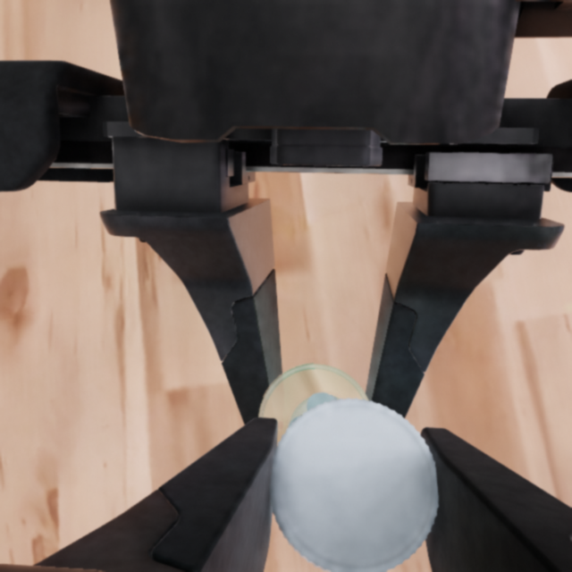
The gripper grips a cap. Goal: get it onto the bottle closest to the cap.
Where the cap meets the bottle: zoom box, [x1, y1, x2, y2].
[220, 272, 520, 572]
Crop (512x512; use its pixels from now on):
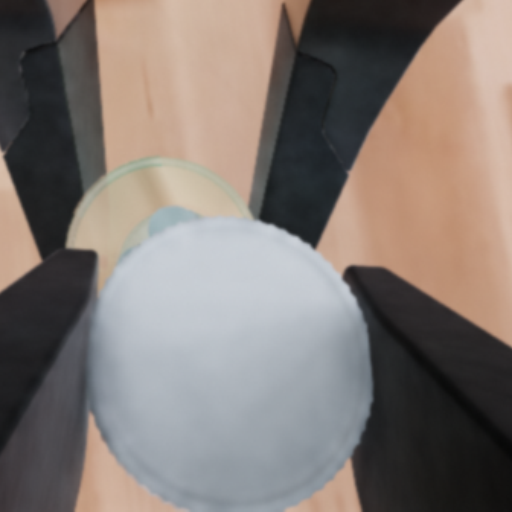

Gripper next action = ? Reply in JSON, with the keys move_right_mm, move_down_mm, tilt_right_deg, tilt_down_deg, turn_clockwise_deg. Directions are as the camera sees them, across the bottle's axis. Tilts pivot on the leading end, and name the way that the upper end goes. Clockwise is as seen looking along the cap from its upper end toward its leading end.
{"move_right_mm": -6.2, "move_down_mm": -11.2, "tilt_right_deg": -4, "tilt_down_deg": 11, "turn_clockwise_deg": 0}

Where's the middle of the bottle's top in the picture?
[162, 255]

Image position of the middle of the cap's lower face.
[222, 367]

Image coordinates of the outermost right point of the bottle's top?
[262, 255]

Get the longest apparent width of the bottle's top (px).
203 px

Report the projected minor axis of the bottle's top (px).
195 px

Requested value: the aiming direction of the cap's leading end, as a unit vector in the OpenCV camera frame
[0.02, 0.44, 0.90]

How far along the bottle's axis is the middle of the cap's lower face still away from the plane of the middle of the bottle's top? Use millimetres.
Unclear when looking along the axis: about 13 to 26 mm. A look from the side would settle it.

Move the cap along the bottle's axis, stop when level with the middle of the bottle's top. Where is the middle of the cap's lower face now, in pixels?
[219, 357]

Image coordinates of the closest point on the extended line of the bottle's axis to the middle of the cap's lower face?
[156, 246]
